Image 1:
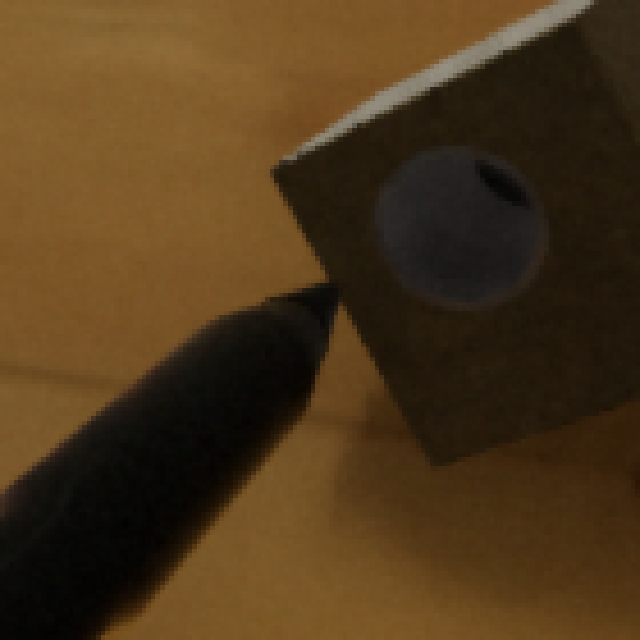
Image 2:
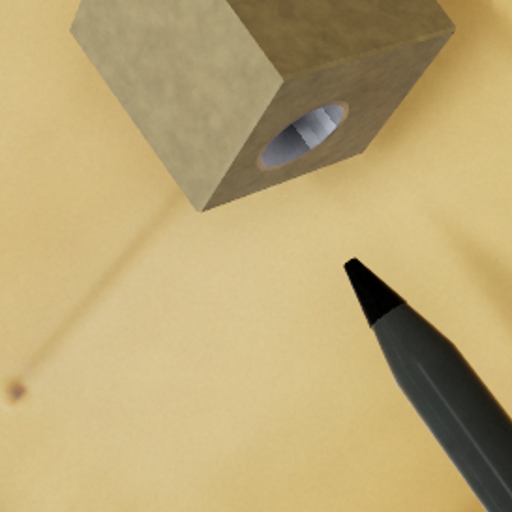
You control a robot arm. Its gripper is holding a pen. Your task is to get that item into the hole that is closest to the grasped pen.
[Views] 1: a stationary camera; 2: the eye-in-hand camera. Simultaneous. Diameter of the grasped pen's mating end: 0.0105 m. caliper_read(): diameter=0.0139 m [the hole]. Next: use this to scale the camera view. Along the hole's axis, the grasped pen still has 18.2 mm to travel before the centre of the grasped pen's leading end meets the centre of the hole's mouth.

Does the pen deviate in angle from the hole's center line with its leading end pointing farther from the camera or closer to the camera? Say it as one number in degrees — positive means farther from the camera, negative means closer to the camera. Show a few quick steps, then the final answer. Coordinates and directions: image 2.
If it were straight, the pen would be seen about 77° from end-on
It's seen about 78° from end-on
Its tail end leans 78 - 77 = 1° farther from the camera, so its leading end points closer to the camera
So: -1
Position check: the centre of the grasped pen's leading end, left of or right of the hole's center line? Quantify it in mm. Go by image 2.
left, 5.1 mm
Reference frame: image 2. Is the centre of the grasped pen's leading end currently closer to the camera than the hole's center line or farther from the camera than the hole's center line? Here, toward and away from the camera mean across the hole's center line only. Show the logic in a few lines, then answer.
Image 2: leading end at (349, 261), hole at (303, 136)
Image 1: leading end at (328, 294), hole at (458, 229)
Let g be the gap along the axis, d the offset away from image 2's camera, and s the offset to the right in image 2
s ≈ -5.1 mm
In image 2 it looks 18.0 mm out along the axis: 0.95 g + 0.32 d + 0.01 s = 18.0
In image 1 it looks 10.9 mm out along the axis: 0.4 g + 0.87 d - 0.29 s = 10.9
Solving: g = 18.2 mm, d = 2.5 mm
So: farther
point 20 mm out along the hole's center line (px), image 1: (388, 302)
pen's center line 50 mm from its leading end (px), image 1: (40, 583)
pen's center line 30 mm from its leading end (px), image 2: (473, 430)
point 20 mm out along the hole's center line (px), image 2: (383, 248)
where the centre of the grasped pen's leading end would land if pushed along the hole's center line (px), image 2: (277, 160)
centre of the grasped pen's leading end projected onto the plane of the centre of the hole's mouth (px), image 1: (396, 230)
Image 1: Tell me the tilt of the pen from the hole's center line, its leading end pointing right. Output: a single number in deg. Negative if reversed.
-1
